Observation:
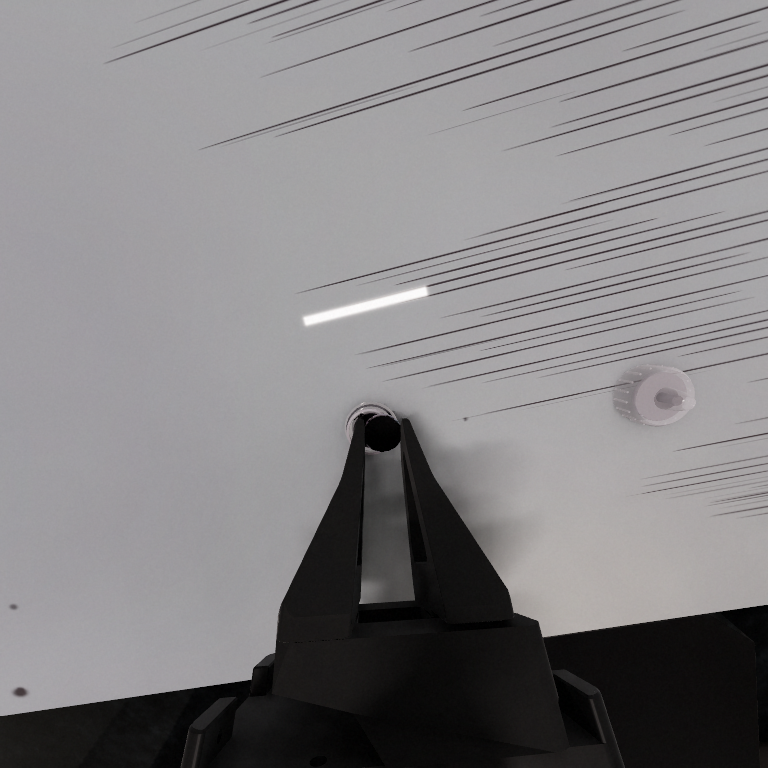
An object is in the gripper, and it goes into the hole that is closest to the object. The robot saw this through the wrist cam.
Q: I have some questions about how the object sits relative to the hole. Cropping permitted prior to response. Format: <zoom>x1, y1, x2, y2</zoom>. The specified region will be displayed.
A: <zoom>300, 360, 420, 480</zoom>
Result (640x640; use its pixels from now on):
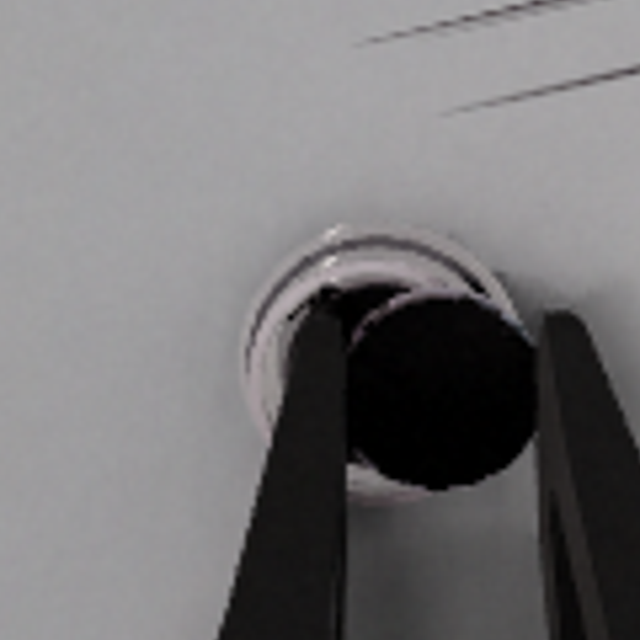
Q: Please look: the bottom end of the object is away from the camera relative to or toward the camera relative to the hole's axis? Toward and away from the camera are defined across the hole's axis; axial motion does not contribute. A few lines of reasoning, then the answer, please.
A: Leading end at (439, 383), hole at (375, 384)
Gap along the axis ≈ 2.7 mm
Pushed straight in, it lands at (440, 373)
Its miss has a component of 24.6 px toward the camera
Scale that way ≈ 9.63 px/mm
Offset = 24.6 / 9.63 = 2.6 mm
So: toward
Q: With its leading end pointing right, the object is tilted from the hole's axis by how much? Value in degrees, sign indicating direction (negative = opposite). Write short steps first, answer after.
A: Leading end at (439, 383)
10 mm back along its center line: (444, 422)
If it were straight, that would be at (433, 419)
The difference has a component of 11.5 px right
At about 11.02 px/mm, that's 11.5 / 11.02 = 1.0 mm
Its tail end leans asin(1.0 / 10) = 6° that way, so its leading end points left
So: -6
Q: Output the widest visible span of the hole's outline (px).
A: 225 px
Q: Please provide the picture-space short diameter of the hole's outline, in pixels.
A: 214 px
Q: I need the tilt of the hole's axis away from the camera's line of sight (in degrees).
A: 20°
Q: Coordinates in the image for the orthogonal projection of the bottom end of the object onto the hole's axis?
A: (372, 394)
